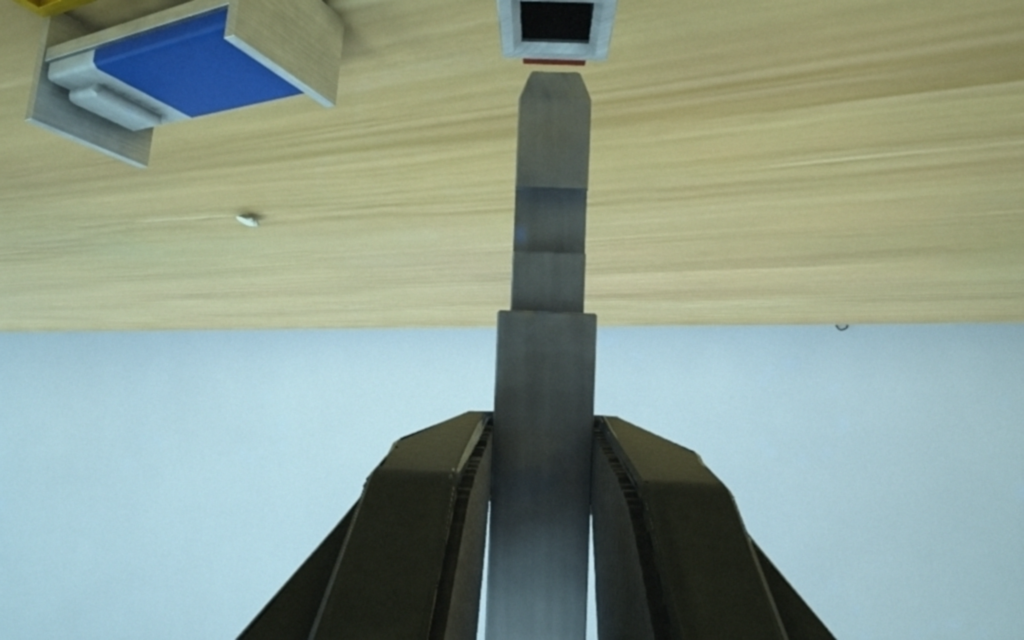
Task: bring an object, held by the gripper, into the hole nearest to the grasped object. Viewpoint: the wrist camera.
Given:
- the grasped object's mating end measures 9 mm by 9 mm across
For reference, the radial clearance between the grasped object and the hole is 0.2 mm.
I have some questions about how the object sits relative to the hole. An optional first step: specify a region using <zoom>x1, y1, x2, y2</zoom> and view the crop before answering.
<zoom>370, 0, 810, 440</zoom>
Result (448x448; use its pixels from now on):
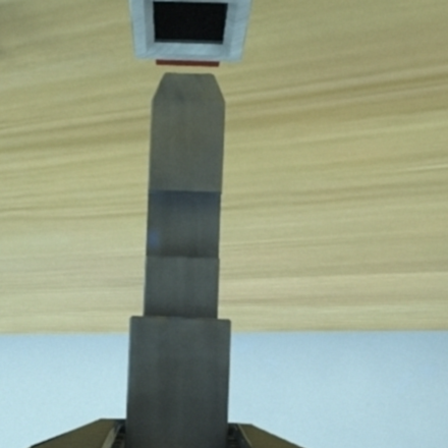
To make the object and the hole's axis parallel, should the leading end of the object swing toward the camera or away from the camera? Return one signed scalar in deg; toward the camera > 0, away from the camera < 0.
-8
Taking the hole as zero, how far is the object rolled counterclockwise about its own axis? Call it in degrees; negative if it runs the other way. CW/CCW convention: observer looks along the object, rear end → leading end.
-1
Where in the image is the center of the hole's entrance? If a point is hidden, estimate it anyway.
(189, 29)
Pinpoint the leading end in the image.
(188, 81)
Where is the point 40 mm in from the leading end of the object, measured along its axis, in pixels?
(176, 396)
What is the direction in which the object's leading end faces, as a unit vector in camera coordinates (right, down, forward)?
[0.04, -1.00, 0.03]
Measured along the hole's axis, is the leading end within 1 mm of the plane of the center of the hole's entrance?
no
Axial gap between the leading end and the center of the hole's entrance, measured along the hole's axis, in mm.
7.3 mm
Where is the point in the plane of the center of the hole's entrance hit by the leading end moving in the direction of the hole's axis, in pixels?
(190, 29)
